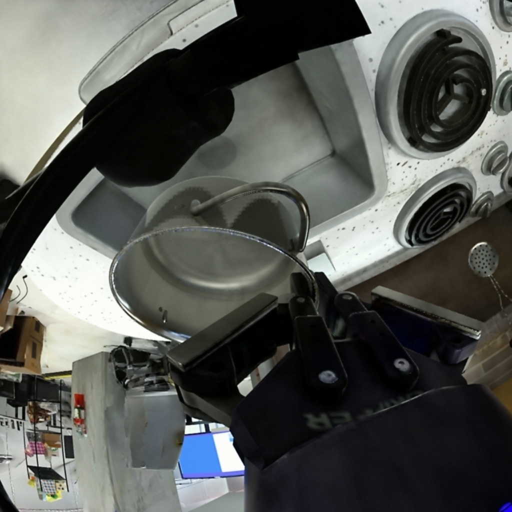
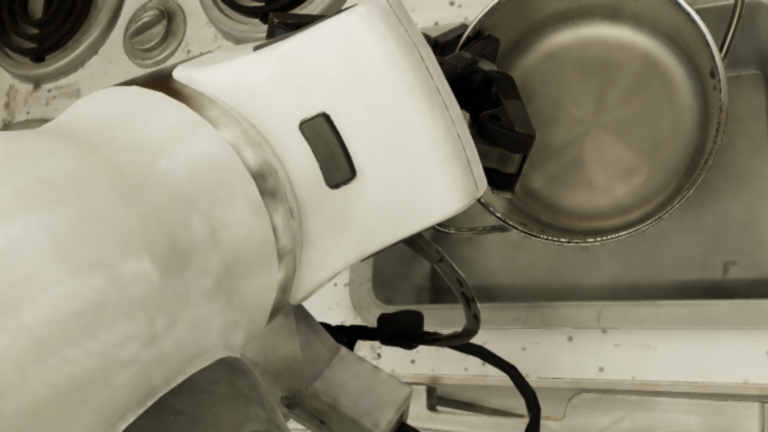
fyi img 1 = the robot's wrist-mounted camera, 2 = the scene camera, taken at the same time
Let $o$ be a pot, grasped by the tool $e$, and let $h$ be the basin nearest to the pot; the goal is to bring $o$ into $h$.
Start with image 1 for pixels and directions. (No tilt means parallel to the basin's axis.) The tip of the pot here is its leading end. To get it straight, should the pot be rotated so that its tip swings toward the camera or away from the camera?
Toward the camera
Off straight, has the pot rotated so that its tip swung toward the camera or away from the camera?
Away from the camera
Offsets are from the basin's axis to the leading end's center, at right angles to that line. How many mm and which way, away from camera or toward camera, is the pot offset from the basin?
18 mm away from the camera.
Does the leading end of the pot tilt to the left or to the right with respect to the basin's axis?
Right
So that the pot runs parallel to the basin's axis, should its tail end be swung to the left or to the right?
Right
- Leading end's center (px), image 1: (220, 239)
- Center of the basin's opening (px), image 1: (229, 200)
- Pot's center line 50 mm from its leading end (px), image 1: (213, 293)
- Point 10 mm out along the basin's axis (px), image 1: (231, 209)
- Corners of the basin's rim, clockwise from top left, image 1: (64, 221), (324, 28), (376, 195), (188, 291)
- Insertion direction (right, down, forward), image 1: [-0.20, -0.79, 0.58]
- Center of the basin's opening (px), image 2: (564, 159)
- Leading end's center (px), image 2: (590, 124)
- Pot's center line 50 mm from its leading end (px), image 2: (579, 108)
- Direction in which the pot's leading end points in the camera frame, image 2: [0.32, 0.05, 0.95]
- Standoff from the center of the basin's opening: 22 mm
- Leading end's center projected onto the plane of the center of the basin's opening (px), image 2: (599, 138)
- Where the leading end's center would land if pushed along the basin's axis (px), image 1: (217, 219)
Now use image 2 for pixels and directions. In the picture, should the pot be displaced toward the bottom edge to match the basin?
Yes
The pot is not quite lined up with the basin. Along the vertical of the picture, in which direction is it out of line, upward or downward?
Upward
